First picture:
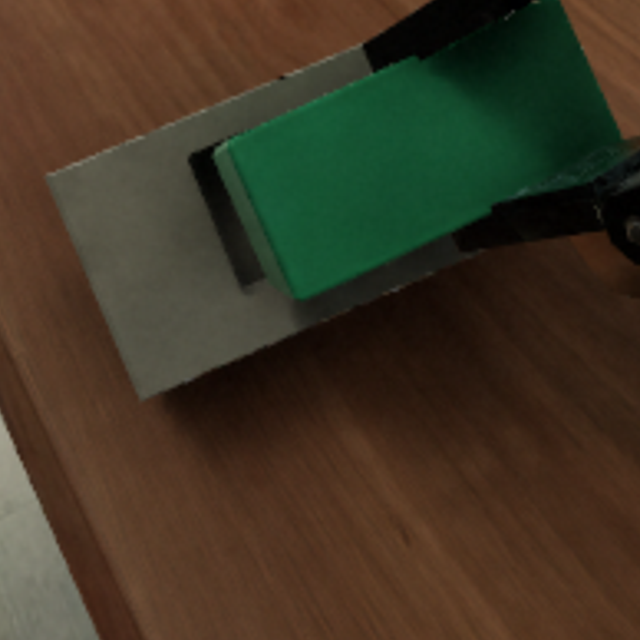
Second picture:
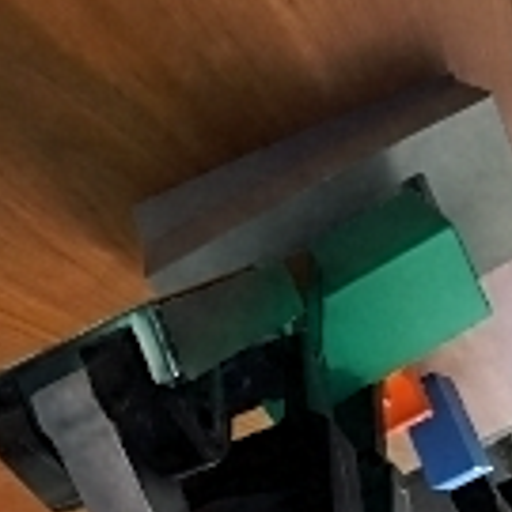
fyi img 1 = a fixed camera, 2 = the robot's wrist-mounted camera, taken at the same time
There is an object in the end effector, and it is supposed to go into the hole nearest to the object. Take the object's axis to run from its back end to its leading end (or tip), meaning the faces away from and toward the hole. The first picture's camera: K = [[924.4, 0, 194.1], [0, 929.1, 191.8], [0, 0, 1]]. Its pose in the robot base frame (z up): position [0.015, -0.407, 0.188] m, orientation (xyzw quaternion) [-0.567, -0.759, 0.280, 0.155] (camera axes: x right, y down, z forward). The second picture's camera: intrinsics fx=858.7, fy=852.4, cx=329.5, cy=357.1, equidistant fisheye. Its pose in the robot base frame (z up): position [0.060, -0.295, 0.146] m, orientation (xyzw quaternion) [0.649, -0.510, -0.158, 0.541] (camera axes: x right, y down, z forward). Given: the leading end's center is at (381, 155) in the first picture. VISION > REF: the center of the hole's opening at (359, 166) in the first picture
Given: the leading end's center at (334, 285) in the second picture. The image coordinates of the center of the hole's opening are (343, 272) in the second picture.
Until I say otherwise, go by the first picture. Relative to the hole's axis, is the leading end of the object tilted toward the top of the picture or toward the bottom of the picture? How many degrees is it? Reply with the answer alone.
Down, 3°
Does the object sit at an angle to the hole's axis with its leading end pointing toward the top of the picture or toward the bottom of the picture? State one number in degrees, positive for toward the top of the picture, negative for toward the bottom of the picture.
-3
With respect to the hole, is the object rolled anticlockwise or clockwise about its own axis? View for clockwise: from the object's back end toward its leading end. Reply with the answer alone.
Anticlockwise
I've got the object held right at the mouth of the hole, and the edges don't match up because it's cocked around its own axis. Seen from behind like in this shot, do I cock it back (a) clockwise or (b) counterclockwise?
a
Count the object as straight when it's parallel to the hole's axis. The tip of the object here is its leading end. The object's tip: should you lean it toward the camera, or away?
toward
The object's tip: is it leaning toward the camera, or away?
away
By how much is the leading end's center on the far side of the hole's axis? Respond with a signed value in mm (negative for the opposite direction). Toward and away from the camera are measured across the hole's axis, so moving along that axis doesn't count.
+3.3
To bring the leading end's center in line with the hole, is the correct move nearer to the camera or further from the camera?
Nearer
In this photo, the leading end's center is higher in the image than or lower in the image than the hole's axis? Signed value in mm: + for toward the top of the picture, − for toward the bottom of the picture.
+2.1
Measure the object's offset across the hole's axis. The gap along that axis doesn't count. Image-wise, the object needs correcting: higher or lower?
Lower
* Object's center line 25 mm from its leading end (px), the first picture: (421, 146)
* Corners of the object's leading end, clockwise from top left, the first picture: (209, 152), (490, 24), (551, 158), (271, 289)
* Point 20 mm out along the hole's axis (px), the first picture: (390, 167)
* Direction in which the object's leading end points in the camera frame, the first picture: [-0.05, 0.02, 1.00]
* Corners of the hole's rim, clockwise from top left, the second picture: (215, 281), (422, 171), (463, 263), (267, 369)
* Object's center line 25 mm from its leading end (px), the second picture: (362, 327)
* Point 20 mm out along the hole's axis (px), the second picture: (362, 299)
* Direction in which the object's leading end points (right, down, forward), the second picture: [-0.26, -0.47, 0.85]
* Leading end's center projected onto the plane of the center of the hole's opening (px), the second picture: (331, 280)
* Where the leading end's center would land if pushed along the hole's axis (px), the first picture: (376, 155)
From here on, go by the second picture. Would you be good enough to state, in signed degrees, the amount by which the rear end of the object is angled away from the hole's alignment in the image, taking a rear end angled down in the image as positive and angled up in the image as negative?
+3°
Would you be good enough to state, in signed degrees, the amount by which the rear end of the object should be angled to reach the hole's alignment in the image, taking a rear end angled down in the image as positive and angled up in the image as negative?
-3°
